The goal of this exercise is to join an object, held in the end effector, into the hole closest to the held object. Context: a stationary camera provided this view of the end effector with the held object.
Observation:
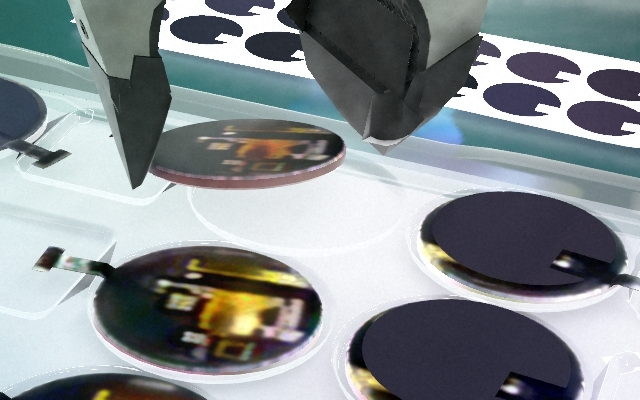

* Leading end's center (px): [244, 159]
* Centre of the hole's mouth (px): [297, 192]
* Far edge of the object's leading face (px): [249, 130]
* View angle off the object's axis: 72.9°
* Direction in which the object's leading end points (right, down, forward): [0.01, 0.95, 0.32]
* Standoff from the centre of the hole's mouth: 6.6 mm
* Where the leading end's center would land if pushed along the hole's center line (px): [242, 184]

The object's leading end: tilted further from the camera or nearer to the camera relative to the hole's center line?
Nearer

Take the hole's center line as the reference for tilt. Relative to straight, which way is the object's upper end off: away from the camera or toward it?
Its upper end is off away from the camera.

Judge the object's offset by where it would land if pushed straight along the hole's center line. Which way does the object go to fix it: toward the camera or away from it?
Toward the camera, 1.9 mm.

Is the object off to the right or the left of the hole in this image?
The left

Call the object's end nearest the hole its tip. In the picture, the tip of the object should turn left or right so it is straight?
left
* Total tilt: 11.3°
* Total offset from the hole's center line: 12.5 mm
